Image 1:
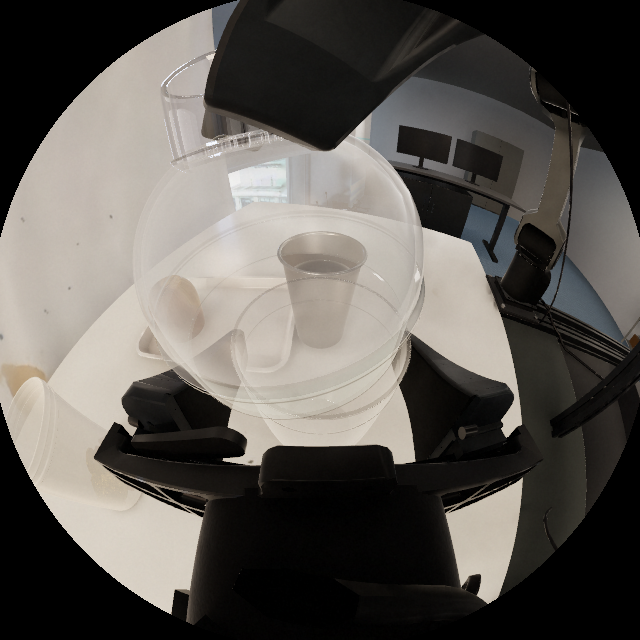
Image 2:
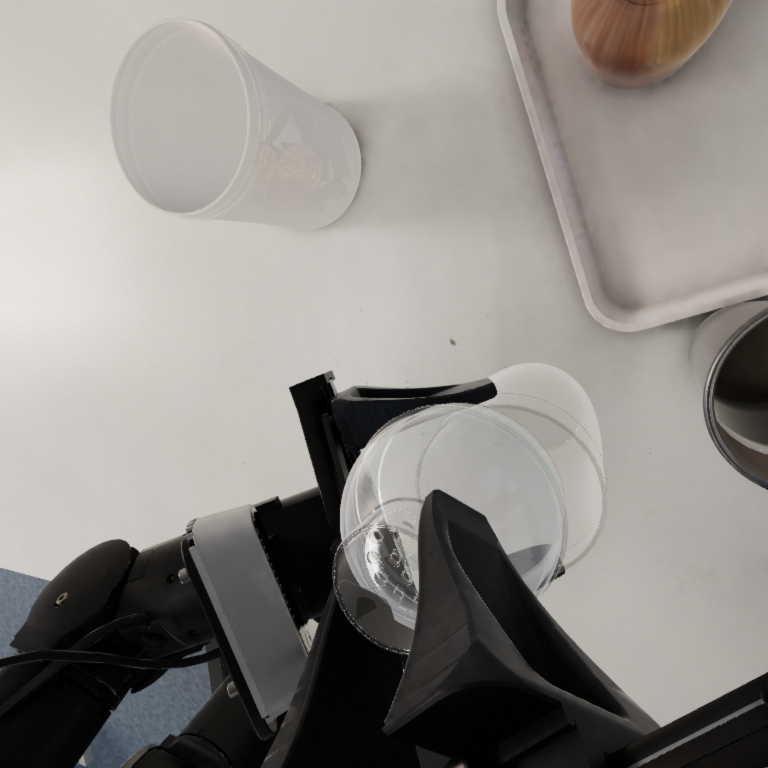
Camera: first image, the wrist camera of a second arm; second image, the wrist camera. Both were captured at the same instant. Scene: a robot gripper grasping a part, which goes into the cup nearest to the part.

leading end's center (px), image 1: (289, 309)
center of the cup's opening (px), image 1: (321, 330)
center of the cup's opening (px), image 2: (504, 494)
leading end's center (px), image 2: (463, 496)
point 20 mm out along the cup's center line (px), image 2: (497, 514)
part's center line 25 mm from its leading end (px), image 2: (445, 519)
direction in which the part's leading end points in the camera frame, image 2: [0.42, -0.15, 0.90]
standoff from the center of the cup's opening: 23.1 mm
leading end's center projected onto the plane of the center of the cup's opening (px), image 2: (474, 475)
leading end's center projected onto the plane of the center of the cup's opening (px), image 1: (294, 347)
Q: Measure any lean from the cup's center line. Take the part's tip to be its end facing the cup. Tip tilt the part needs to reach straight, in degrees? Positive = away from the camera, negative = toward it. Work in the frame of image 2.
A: -3°
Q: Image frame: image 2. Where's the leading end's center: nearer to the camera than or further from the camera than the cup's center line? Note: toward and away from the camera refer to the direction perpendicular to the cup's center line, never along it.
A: nearer
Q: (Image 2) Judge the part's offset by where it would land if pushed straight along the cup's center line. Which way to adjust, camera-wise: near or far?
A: Far.
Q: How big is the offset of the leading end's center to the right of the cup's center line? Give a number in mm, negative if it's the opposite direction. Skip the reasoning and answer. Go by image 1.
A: -12.7
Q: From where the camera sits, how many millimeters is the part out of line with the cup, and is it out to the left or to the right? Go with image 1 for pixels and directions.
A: 12.7 mm, to the left
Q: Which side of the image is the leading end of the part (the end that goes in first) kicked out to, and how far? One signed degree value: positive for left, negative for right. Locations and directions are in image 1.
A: -5°
